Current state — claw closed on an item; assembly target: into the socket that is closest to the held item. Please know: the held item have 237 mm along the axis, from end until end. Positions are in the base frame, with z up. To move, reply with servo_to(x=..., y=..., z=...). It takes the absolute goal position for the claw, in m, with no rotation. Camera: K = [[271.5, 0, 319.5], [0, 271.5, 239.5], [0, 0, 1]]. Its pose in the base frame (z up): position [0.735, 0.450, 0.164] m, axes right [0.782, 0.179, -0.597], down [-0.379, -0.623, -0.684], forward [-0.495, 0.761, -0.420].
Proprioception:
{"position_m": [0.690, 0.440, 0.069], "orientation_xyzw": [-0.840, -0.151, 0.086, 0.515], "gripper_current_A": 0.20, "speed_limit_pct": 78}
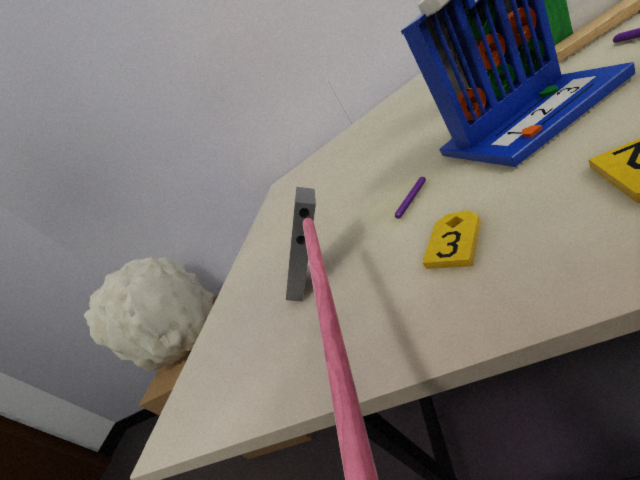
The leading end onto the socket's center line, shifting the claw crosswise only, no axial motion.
servo_to(x=0.688, y=0.439, z=0.071)
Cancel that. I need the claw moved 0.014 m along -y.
servo_to(x=0.690, y=0.426, z=0.069)
